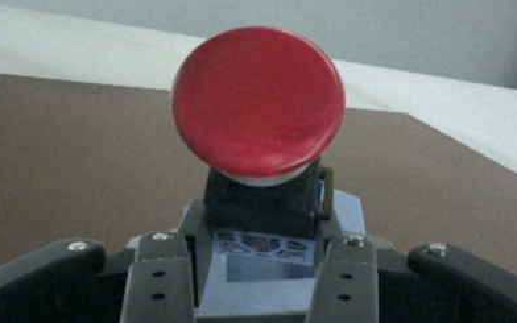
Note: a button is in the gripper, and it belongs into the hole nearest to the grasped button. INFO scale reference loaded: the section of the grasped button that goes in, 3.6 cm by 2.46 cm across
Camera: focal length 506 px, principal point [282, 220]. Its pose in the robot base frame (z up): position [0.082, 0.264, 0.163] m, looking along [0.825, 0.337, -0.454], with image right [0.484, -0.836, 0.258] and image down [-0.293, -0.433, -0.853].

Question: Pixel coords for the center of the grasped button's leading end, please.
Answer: [267, 231]
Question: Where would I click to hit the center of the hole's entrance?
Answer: [273, 245]
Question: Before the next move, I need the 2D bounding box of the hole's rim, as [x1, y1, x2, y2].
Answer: [218, 210, 331, 283]
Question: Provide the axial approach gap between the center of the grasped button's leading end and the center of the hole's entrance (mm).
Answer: 15.1 mm
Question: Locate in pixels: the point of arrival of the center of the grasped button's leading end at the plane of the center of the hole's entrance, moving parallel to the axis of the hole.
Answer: [270, 253]
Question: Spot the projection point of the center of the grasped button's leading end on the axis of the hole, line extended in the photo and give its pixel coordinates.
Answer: [271, 223]
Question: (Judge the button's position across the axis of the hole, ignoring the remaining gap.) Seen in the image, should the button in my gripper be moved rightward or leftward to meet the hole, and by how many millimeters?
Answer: Rightward, 1.6 mm
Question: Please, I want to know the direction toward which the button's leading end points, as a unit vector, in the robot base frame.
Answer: [0.64, 0.11, -0.76]
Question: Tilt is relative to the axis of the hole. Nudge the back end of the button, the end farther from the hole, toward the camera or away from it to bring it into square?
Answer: Away from it
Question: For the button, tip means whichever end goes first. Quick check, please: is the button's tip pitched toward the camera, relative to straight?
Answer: No
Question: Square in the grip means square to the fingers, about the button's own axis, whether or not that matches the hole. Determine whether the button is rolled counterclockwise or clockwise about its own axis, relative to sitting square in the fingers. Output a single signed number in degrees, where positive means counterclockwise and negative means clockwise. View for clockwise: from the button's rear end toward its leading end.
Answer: -10
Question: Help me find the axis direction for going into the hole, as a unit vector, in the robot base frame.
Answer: [0.53, 0.00, -0.85]
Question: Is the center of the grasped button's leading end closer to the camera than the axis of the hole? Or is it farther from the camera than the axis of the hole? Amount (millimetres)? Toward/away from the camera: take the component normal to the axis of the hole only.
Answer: closer, 3.3 mm
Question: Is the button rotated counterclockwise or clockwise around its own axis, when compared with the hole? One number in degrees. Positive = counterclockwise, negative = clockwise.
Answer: -11
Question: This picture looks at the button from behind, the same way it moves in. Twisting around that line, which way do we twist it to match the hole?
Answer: Counterclockwise.
